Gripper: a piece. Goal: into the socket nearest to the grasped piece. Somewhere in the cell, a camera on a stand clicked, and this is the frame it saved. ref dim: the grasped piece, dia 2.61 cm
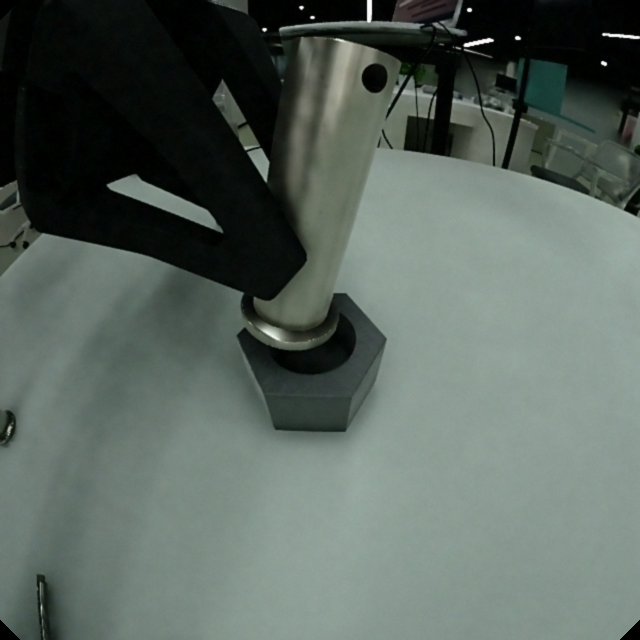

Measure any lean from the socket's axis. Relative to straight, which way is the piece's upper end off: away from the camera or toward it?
Its upper end is off away from the camera.

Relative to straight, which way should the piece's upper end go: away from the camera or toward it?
Its upper end should go toward the camera.

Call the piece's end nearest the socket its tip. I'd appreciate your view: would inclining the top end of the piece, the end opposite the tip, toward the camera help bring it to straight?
Yes

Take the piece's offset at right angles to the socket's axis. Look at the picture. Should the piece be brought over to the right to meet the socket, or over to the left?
right

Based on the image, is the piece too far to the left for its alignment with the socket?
Yes

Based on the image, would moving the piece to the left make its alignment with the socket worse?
Yes

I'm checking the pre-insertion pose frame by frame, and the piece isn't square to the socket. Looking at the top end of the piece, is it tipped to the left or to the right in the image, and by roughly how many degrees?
To the right, about 12°

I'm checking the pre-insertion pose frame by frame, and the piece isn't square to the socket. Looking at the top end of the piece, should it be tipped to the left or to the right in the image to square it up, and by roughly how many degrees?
To the left, about 12°
